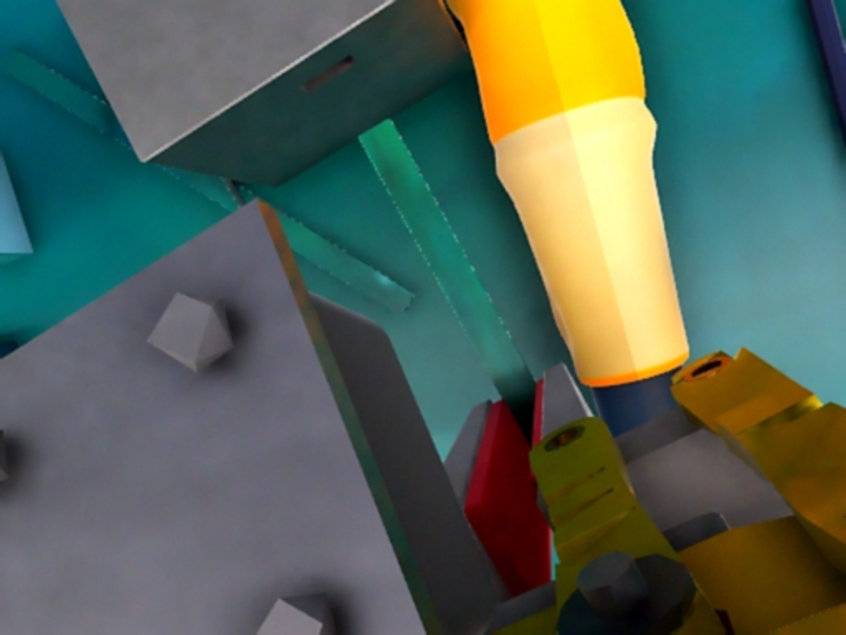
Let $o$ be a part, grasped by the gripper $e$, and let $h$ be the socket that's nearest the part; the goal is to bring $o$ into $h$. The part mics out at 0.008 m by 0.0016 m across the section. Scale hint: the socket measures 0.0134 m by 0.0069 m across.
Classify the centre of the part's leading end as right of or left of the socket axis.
Right
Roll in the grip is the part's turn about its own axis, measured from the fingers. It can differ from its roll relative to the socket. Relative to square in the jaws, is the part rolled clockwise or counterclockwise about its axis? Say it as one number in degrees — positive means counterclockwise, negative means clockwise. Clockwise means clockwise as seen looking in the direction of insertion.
-5
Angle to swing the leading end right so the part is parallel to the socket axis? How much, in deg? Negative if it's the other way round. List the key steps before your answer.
Leading end at [374, 127]
50 mm back along its center line: [485, 329]
If it were straight, that would be at [482, 331]
The difference has a component of 3.1 px right
At about 4.64 px/mm, that's 3.1 / 4.64 = 0.7 mm
Its tail end leans asin(0.7 / 50) = 1° that way, so its leading end points left
Final answer: 1
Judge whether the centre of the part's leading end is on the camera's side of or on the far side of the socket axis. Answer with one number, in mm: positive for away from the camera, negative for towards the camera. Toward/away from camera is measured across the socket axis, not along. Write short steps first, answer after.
Leading end at [374, 127], socket at [328, 74]
Gap along the axis ≈ 15.7 mm
Pushed straight in, it lands at [340, 64]
Its miss has a component of 3.5 px towards the camera
Scale that way ≈ 1.62 px/mm
Offset = 3.5 / 1.62 = 2.2 mm
Final answer: -2.2
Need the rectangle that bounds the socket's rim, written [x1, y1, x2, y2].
[298, 54, 358, 93]
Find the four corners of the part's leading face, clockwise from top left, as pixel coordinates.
[357, 136], [389, 117], [390, 118], [359, 137]
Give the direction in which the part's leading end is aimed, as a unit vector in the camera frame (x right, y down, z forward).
[-0.48, -0.88, 0.02]
